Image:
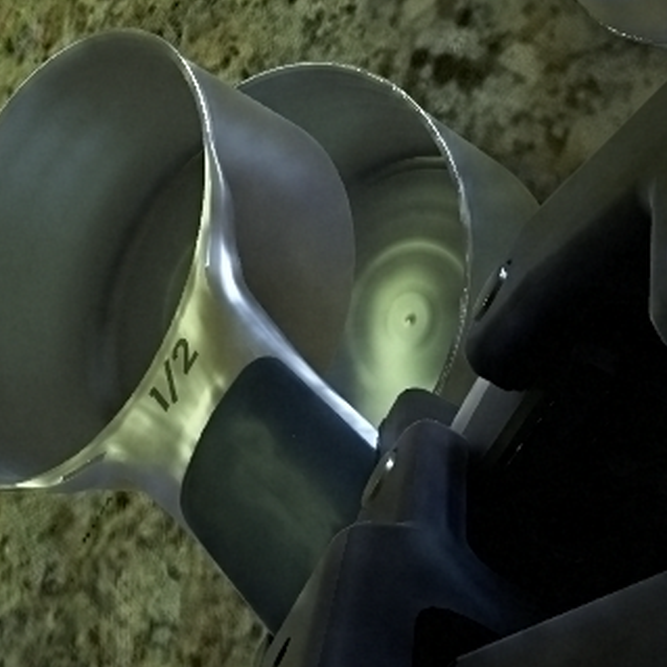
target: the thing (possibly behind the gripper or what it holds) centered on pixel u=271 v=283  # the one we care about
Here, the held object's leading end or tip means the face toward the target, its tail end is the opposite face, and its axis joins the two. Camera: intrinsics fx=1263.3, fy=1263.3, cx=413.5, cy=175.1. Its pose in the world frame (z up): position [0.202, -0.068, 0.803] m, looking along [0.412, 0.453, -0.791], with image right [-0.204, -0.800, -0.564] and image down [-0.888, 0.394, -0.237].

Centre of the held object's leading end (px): [220, 300]
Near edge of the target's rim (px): [455, 327]
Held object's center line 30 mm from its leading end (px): [75, 255]
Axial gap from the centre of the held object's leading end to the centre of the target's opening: 16.4 mm
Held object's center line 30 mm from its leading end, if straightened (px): [86, 269]

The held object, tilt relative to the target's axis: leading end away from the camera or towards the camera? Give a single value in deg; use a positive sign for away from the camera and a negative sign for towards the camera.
-7

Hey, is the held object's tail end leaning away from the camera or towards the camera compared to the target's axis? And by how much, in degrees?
Away, 7°

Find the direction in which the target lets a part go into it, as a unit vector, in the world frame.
[0.00, 0.00, -1.00]

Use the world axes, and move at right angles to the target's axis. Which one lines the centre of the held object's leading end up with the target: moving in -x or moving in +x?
+x

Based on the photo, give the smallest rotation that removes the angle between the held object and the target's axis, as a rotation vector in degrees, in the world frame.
[4, -6, 0]

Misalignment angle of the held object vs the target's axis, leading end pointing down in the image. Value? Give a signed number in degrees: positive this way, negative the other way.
3

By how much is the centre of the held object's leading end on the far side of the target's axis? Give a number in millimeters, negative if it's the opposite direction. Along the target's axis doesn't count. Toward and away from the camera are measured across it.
-4.3

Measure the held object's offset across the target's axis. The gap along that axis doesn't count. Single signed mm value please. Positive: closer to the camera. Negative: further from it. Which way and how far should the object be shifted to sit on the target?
-4.3

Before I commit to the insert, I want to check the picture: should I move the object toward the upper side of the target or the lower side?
Move it toward the upper side in the picture.

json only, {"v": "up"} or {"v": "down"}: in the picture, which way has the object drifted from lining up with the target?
{"v": "down"}
